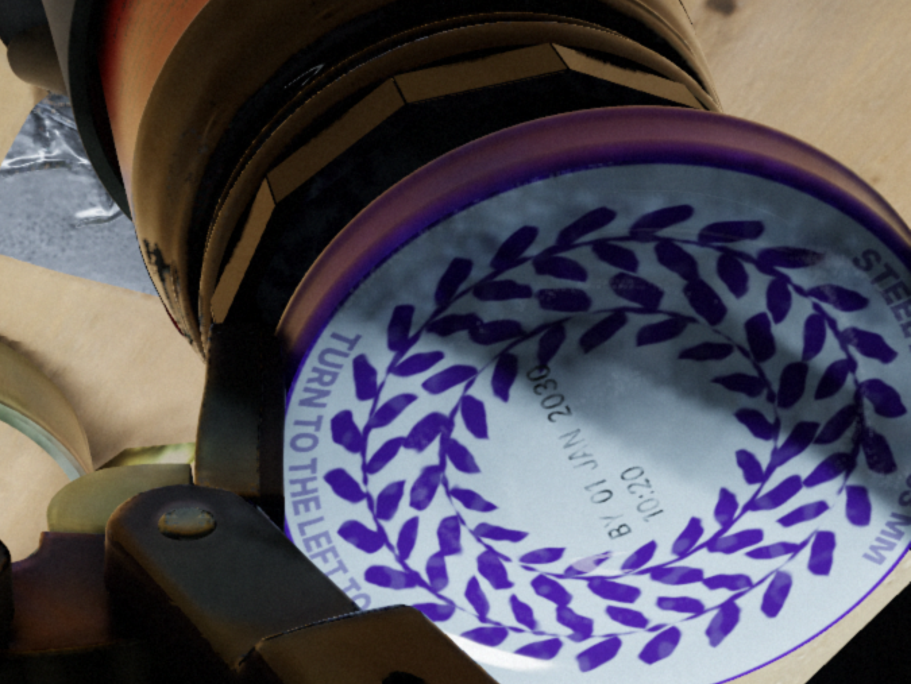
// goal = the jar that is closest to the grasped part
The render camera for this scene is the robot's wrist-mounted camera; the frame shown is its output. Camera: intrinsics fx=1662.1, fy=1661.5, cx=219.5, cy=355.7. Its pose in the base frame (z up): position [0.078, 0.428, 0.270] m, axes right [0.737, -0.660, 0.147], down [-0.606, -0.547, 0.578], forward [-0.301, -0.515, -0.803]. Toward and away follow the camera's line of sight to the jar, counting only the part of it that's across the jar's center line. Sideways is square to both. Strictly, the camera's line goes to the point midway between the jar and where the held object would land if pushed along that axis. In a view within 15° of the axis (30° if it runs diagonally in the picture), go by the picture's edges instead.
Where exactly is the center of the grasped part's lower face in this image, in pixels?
[597, 415]
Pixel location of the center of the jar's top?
[504, 334]
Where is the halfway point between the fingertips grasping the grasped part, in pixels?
[579, 396]
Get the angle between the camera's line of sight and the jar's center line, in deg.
39
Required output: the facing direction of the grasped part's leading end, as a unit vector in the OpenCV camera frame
[0.01, -0.54, 0.84]
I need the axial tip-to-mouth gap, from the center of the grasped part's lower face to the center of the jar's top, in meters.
0.0139
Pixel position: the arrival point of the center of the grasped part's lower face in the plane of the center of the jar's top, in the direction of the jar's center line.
[553, 335]
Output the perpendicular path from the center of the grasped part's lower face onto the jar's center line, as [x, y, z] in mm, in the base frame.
[-3.6, 4.1, 0.0]
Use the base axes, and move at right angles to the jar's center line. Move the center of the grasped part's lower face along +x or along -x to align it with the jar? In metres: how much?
0.0036 m -x
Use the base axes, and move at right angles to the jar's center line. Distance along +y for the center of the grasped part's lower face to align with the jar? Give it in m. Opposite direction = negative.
+0.0041
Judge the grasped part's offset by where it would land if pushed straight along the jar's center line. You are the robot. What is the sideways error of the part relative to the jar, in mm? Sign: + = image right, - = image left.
+4.5 mm
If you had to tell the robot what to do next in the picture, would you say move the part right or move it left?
I'd say move it left.
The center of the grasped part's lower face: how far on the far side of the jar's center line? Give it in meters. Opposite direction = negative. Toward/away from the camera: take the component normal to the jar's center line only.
+0.0031
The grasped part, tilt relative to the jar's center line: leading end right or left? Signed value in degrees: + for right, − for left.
+7
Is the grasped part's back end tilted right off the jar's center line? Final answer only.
no
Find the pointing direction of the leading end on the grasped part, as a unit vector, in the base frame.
[0.08, -0.14, -0.99]
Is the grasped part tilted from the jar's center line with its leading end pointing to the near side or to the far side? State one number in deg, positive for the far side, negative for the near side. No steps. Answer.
+7
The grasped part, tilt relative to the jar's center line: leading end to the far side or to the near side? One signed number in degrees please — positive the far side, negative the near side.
+7
